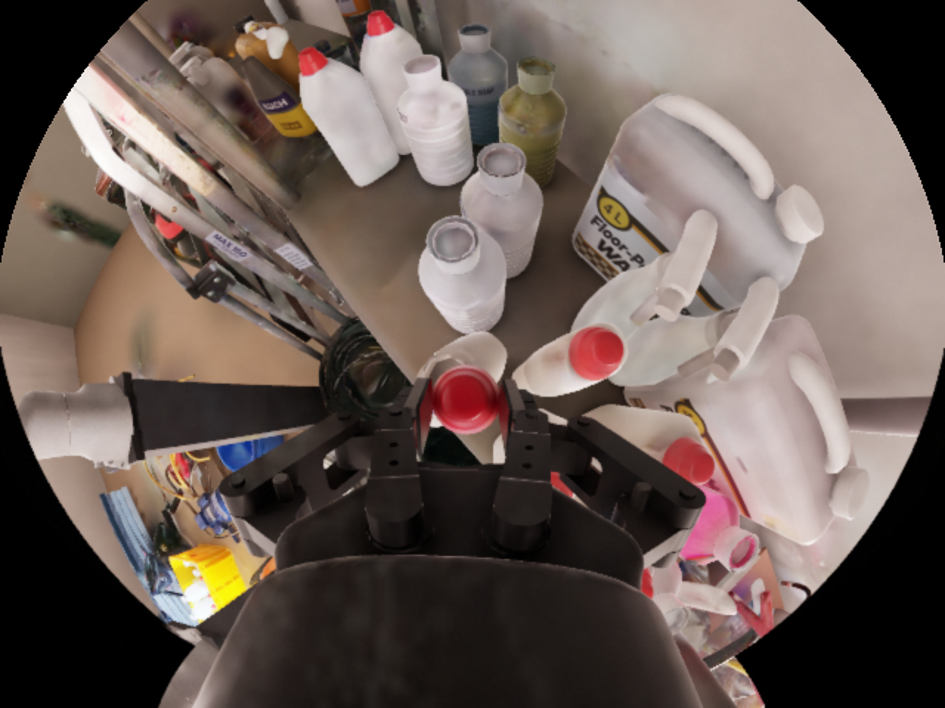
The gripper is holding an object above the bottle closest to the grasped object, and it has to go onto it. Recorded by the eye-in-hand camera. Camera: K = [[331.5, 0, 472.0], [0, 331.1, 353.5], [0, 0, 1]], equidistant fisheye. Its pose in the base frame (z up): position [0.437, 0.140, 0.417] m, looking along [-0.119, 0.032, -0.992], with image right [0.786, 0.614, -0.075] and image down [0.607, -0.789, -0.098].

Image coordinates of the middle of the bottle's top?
(446, 377)
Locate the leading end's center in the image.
(466, 399)
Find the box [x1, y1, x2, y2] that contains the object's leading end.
[431, 365, 500, 433]
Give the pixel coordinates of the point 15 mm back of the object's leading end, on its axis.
(464, 399)
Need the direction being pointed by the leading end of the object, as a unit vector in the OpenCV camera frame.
[0.01, 0.15, 0.99]
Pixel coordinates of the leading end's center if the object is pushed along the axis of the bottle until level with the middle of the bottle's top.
(470, 397)
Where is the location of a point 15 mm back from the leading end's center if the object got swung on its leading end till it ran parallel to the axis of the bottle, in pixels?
(462, 400)
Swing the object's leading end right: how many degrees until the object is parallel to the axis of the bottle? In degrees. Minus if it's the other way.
+4
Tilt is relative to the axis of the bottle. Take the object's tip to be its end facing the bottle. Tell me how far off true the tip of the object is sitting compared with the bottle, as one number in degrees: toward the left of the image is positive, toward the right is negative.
4°
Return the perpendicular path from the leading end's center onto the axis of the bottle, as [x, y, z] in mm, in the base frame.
[-18.8, 0.5, 0.0]
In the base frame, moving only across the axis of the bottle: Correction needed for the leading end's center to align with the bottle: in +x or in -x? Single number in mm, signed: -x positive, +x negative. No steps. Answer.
+18.8
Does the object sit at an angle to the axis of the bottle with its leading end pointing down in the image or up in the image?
down
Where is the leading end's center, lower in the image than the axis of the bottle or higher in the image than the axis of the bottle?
lower
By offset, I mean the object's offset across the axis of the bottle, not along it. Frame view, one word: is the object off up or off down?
down
